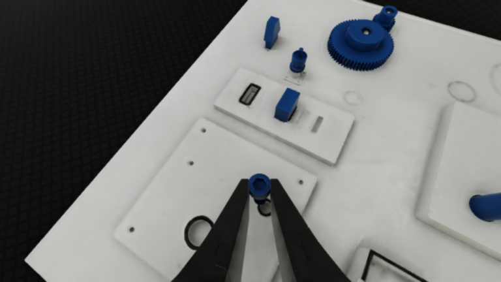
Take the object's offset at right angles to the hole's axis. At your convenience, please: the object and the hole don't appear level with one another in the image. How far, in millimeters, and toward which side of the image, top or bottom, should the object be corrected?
Toward the bottom, 3.2 mm
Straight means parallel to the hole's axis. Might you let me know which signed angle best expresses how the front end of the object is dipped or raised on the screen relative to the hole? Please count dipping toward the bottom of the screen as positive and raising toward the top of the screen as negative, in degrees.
+8°
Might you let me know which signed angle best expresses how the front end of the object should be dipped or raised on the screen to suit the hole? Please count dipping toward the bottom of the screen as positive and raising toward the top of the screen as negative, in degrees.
-8°
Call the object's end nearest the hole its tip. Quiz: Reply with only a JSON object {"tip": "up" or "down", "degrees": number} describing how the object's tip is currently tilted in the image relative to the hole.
{"tip": "down", "degrees": 8}
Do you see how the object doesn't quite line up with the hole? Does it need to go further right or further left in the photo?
It needs to go further right.
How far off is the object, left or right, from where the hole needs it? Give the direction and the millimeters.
4.2 mm left
